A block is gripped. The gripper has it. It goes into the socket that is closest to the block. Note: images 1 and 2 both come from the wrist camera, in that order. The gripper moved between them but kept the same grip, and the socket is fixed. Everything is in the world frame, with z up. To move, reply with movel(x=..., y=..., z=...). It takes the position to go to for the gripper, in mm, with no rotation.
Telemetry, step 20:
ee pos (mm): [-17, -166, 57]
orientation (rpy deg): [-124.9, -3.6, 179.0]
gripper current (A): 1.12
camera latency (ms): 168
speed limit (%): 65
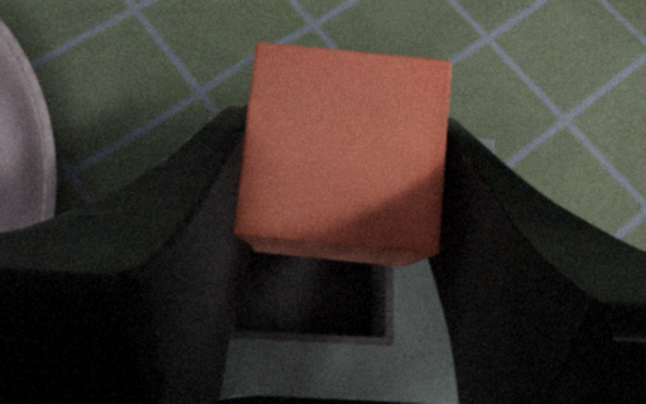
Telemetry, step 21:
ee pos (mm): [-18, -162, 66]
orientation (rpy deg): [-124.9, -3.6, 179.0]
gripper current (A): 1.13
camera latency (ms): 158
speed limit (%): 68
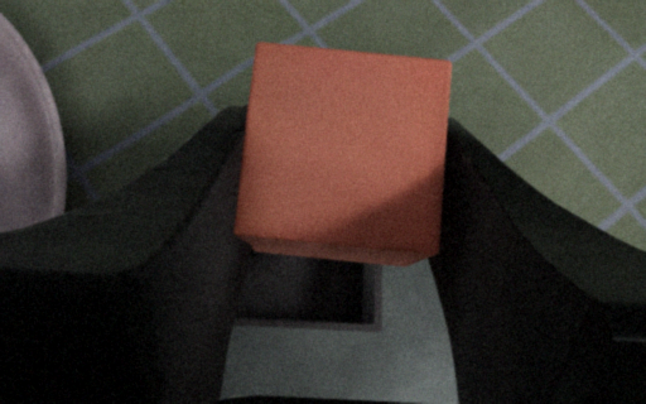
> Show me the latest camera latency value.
158 ms
